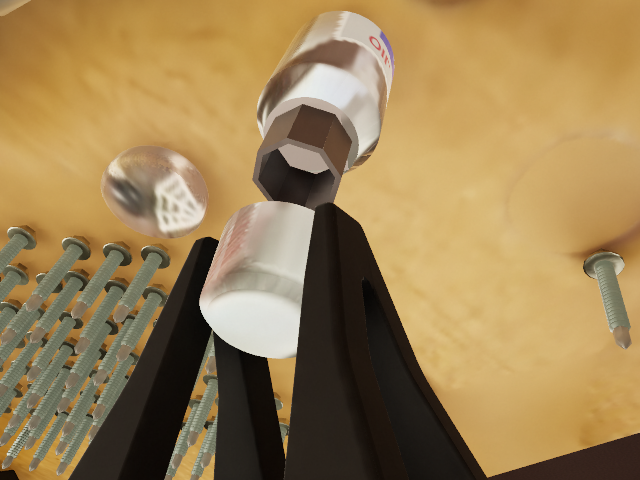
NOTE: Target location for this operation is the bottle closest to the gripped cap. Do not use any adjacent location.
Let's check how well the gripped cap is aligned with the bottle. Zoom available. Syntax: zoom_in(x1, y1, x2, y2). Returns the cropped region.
zoom_in(240, 70, 510, 340)
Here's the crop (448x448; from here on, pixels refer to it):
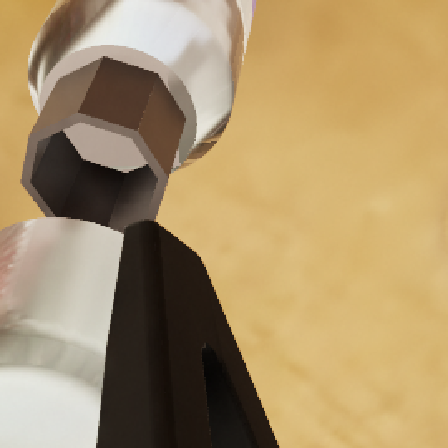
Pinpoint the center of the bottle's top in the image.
(92,180)
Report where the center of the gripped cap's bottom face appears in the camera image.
(75,294)
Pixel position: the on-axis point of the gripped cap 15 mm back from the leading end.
(49,387)
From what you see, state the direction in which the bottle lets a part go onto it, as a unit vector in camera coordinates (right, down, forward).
[0.19, -0.64, 0.74]
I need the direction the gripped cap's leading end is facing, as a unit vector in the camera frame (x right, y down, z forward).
[0.16, -0.72, 0.68]
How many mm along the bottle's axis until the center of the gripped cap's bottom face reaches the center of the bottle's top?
19.9 mm
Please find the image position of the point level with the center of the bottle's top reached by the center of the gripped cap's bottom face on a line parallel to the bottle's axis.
(108,203)
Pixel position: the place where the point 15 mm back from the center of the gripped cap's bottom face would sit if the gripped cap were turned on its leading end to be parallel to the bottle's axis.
(45,378)
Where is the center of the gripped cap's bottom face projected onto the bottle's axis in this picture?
(57,270)
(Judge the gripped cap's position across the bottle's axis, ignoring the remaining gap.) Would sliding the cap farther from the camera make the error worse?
Yes
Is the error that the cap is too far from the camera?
Yes
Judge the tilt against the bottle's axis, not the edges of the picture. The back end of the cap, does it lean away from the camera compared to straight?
Yes
